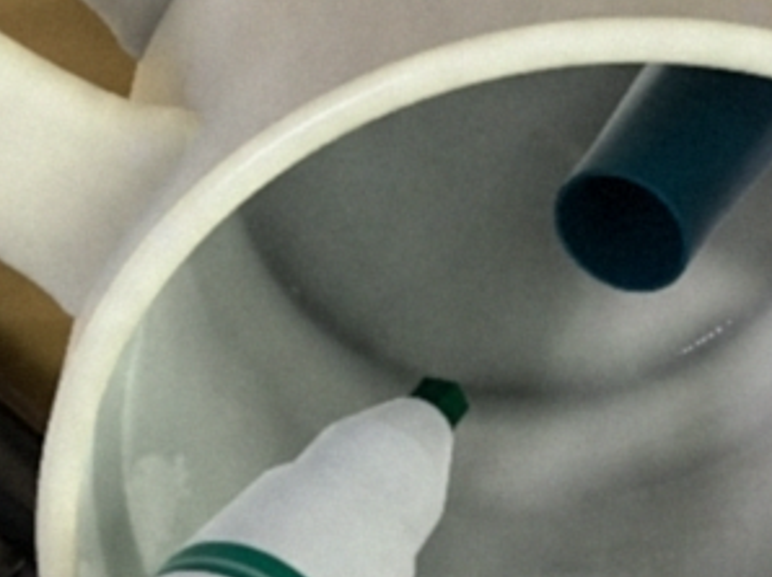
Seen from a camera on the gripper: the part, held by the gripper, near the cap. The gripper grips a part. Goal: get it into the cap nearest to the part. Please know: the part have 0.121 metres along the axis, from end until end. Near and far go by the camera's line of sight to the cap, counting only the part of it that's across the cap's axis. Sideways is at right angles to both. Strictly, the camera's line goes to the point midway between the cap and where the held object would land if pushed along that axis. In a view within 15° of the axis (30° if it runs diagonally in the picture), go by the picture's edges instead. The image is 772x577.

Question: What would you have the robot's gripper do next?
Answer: Swing the part's back end 8° farther from the camera, pivoting on its leading end. Shift the part 4.2 mm right and 5.7 mm farther from the camera. Then guide it straight in.
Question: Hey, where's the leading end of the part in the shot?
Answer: [444, 386]
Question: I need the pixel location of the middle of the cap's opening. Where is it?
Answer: [620, 232]
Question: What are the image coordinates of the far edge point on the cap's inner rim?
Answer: [590, 270]
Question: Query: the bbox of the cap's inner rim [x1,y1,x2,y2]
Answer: [559, 175, 682, 287]
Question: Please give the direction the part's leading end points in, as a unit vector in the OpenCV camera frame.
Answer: [0.47, -0.54, 0.70]
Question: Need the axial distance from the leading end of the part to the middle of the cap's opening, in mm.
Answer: 34.6
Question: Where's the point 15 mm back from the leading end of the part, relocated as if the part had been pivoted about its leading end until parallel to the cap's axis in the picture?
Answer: [361, 492]
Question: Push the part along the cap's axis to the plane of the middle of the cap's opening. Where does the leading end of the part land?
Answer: [613, 170]
